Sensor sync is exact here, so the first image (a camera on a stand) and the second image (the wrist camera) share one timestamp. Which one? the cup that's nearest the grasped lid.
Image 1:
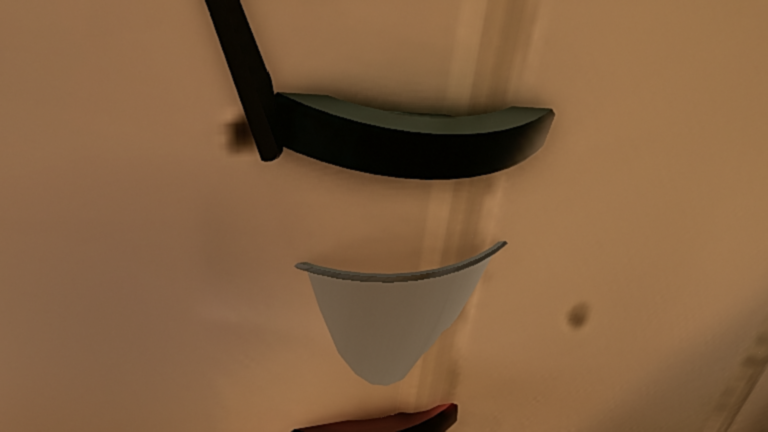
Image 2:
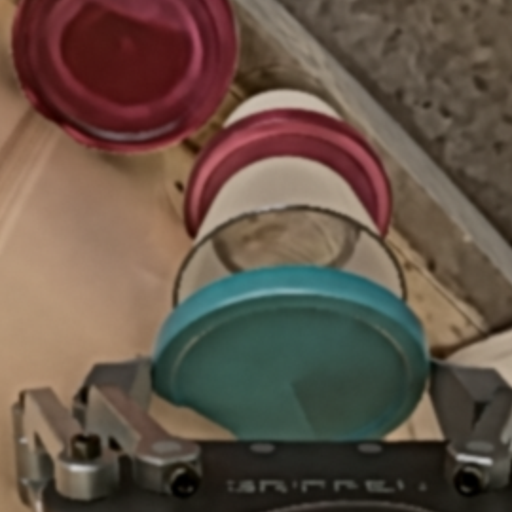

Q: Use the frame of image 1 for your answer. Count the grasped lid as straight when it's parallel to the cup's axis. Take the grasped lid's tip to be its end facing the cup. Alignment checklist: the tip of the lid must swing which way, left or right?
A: right
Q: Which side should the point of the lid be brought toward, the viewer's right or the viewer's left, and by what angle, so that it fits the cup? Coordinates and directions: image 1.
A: The viewer's right, 7.9°
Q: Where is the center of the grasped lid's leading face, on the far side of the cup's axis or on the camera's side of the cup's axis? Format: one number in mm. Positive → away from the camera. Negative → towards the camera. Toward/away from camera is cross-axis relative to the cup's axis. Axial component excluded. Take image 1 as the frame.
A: -0.5
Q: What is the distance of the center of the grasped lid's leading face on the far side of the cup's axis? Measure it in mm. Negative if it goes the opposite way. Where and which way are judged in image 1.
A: -0.5
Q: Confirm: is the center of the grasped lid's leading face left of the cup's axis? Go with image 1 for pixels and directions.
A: yes
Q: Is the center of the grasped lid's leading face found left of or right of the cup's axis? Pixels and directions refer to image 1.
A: left
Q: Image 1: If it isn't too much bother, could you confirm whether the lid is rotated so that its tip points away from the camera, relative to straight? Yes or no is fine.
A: Yes
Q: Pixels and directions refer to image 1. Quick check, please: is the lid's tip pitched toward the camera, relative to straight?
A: No
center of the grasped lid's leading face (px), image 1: (374,57)
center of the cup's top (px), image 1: (369,169)
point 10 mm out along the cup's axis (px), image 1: (373,132)
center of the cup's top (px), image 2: (290,309)
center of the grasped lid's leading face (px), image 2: (290,366)
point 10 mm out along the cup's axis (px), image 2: (291,328)
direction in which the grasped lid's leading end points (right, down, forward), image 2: [0.00, -0.67, 0.75]
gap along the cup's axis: 28.8 mm
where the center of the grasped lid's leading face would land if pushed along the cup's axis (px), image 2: (287,307)
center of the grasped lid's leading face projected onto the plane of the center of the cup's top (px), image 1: (365,169)
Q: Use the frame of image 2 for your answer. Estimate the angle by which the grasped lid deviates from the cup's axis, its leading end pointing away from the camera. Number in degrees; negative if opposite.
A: -8.8
